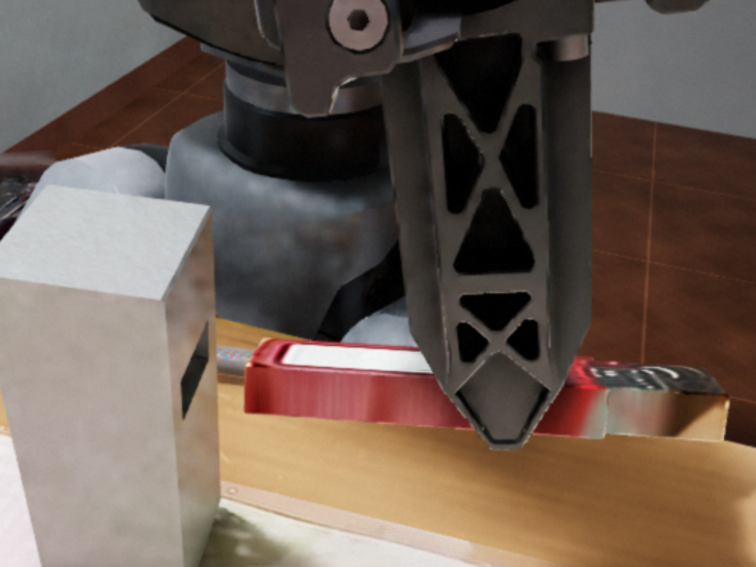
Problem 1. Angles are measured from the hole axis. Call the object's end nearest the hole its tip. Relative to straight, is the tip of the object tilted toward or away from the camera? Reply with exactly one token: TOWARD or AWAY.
AWAY
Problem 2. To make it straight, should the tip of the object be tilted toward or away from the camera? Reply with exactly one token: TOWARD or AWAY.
TOWARD
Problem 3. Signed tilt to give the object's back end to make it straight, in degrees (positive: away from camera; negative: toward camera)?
+3.8°
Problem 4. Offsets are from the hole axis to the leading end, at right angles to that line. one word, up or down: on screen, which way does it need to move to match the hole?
down
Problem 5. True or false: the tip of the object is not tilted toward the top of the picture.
True
